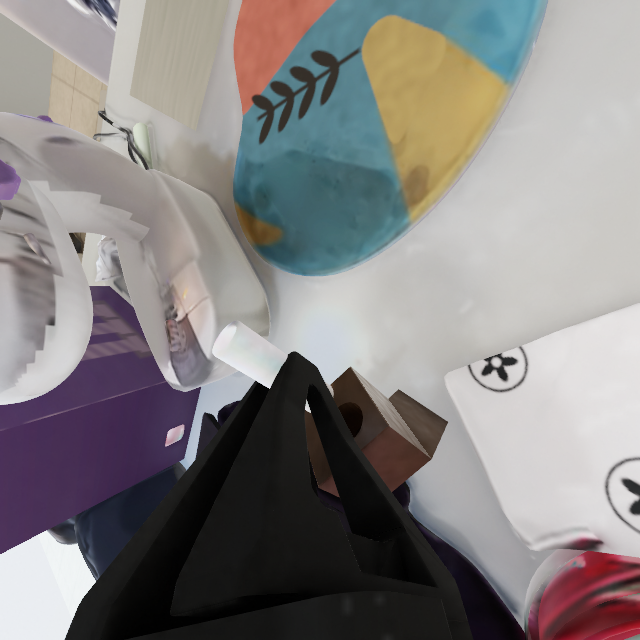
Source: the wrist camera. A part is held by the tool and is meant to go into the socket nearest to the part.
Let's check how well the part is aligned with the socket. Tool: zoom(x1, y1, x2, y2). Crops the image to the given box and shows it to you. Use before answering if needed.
zoom(230, 310, 390, 470)
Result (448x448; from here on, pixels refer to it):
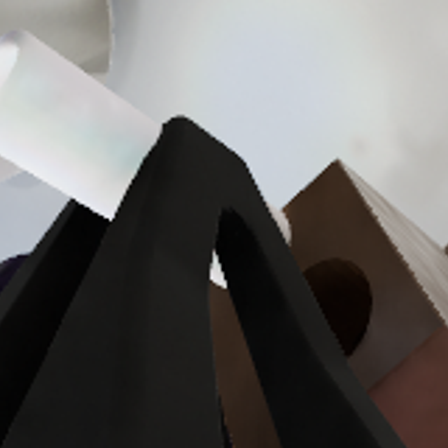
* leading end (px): (255, 249)
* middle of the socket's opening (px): (321, 314)
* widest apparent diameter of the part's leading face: 94 px
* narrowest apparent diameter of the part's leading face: 61 px
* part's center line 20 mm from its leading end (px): (163, 190)
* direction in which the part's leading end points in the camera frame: [0.64, 0.56, 0.53]
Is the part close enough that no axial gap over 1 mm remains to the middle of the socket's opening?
no
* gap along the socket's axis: 18.1 mm
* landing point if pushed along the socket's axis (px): (325, 299)
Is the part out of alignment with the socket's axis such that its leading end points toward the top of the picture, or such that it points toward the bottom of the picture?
up
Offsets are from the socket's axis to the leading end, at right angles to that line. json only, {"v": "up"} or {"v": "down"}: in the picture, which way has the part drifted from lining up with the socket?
{"v": "up"}
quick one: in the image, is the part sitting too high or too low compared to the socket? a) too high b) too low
a
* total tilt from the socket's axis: 2°
